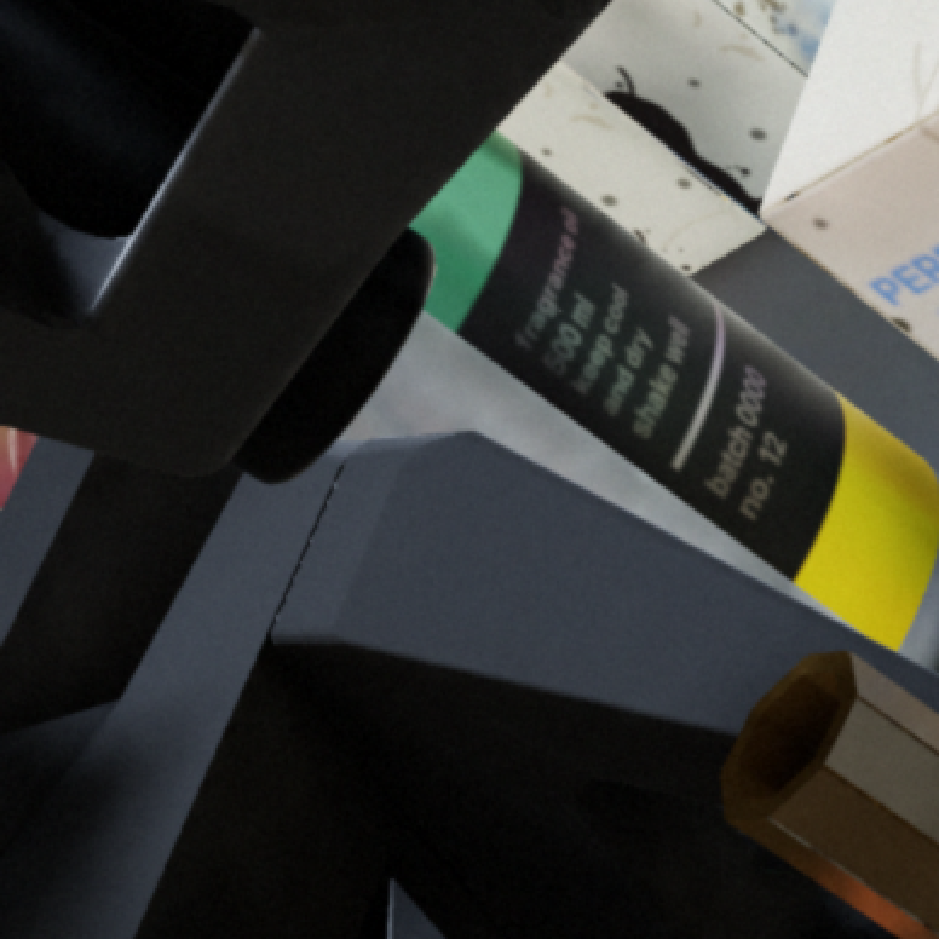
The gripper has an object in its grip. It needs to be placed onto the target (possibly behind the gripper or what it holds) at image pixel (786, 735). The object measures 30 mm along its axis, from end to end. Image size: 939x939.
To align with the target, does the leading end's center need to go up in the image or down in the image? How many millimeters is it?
Down, 2.7 mm
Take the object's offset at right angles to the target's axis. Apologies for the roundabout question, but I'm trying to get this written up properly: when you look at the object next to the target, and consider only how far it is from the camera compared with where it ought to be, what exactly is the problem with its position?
It's too far from the camera
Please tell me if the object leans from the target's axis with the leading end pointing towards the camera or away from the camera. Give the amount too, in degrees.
Towards, 6 degrees
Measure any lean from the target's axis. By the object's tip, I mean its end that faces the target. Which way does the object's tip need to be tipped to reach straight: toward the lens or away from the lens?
Away from the lens, by 6°.
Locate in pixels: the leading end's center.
[357, 368]
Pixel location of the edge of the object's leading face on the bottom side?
[274, 490]
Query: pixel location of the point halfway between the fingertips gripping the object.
[140, 289]
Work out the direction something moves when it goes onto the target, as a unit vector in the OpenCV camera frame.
[0.68, 0.58, 0.45]
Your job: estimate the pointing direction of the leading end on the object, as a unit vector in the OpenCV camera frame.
[0.75, 0.55, 0.37]
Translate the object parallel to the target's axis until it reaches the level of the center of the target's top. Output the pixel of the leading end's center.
[806, 692]
